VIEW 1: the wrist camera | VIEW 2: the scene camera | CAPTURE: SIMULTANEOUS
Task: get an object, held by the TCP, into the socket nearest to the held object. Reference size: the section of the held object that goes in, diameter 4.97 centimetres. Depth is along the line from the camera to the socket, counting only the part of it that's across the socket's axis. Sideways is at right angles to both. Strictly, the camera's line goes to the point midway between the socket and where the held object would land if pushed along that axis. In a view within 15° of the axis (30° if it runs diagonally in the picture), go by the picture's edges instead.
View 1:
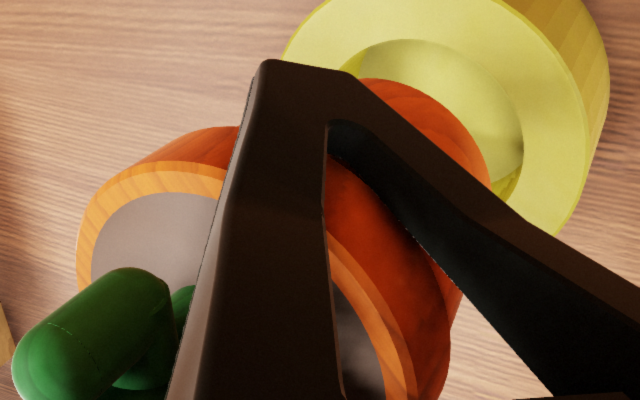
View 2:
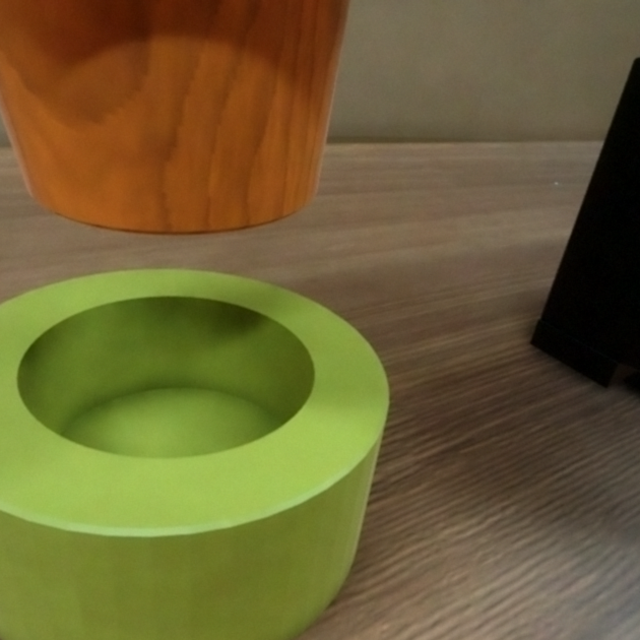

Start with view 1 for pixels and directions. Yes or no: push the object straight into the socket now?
No. Tilt the object's back end 4° to the right, pivoting on its leading end. Move the object 6.6 mm away from the viewer. Then push it straight in.
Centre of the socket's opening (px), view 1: [416, 142]
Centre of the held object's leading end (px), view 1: [385, 182]
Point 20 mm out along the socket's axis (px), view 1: [386, 181]
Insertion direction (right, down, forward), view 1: [0.42, -0.48, 0.77]
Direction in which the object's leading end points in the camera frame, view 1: [0.47, -0.44, 0.76]
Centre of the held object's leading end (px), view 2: [180, 185]
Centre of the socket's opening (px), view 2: [175, 361]
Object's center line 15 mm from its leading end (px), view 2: [172, 84]
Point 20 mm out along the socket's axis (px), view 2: [173, 259]
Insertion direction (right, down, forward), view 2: [-0.14, 0.83, 0.54]
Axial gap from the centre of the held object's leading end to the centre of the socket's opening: 30.0 mm
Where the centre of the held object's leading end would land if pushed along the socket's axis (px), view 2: [181, 342]
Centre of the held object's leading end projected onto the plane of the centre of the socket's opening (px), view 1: [431, 123]

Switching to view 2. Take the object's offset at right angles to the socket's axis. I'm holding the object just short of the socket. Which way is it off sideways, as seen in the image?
Right.
